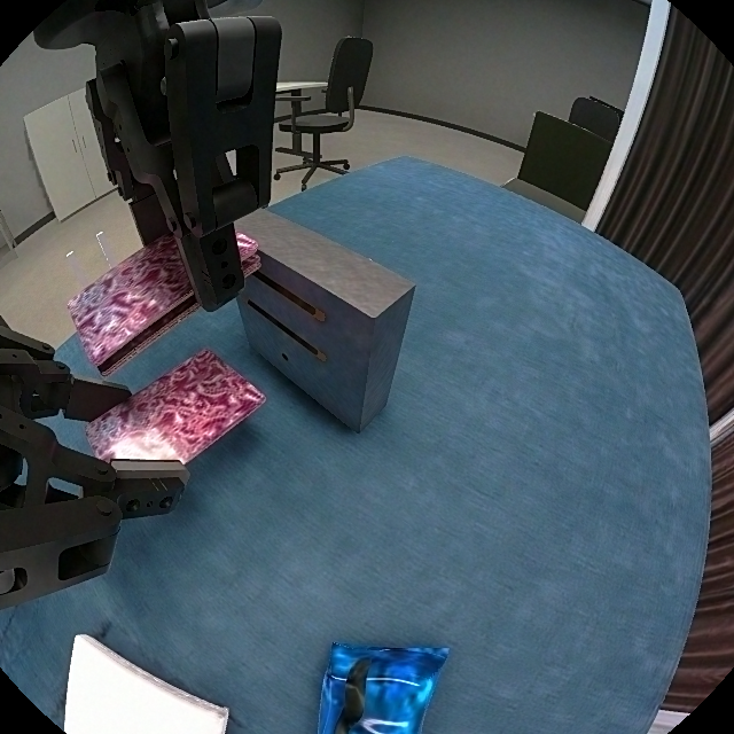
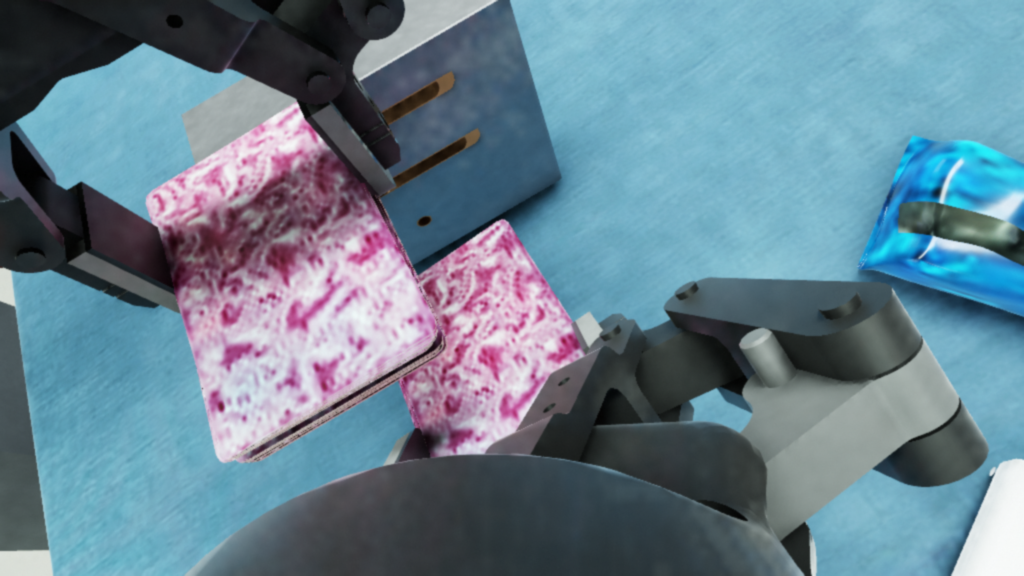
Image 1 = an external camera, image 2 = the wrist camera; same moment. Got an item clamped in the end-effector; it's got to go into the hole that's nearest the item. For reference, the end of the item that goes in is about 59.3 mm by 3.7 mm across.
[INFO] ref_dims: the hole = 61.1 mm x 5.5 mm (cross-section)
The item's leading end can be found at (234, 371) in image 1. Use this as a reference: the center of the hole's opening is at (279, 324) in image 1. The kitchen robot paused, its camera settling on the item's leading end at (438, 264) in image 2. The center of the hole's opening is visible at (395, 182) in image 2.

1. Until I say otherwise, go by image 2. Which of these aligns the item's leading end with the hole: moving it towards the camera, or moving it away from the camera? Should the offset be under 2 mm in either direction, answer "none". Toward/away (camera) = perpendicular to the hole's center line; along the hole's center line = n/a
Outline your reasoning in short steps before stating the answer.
Image 2: leading end at (438, 264), hole at (395, 182)
Image 1: leading end at (234, 371), hole at (279, 324)
Let g be the gap along the axis, d the offset away from image 2's camera, and s the offset to the right in image 2
s ≈ 0.3 mm
In image 2 it looks 32.1 mm out along the axis: 0.75 g + 0.66 d = 32.1
In image 1 it looks 5.6 mm across the axis (down is positive): 0.54 d + 0.84 s = 5.6
Solving: g = 34.1 mm, d = 9.9 mm
=> Towards
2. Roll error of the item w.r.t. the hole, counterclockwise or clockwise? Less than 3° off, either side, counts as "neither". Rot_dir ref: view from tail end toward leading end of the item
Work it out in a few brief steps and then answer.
Across its leading end, its midline runs from (372, 309) to (504, 219)
Matched to the hole, that would run from (368, 305) to (507, 223)
So it's rolled about 5° counterclockwise
=> Counterclockwise
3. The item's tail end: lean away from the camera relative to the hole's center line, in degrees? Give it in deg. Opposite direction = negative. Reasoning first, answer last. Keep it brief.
If it were straight, the item would be seen about 57° from end-on
It's seen about 48° from end-on
Its tail end leans 57 - 48 = 9° towards the camera, so its leading end points away from the camera
=> -9
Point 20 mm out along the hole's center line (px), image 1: (251, 345)
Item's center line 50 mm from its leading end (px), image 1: (157, 423)
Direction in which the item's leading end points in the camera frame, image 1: [0.60, -0.49, 0.63]
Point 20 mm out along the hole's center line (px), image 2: (415, 221)
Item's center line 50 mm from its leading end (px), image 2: (491, 374)
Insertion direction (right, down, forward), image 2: [-0.44, -0.77, 0.46]
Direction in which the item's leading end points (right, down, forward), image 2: [-0.40, -0.69, 0.60]
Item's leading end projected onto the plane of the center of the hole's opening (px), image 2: (404, 197)
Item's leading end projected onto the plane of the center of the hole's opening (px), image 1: (280, 335)
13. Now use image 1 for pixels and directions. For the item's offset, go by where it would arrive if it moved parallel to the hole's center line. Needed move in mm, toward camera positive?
8.2 mm
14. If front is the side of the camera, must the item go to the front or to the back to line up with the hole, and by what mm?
To the front, 8.2 mm.
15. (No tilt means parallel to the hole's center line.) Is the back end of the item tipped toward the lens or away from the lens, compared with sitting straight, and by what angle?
Toward the lens, 8°
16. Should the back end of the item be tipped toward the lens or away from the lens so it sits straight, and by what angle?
Away from the lens, 8°
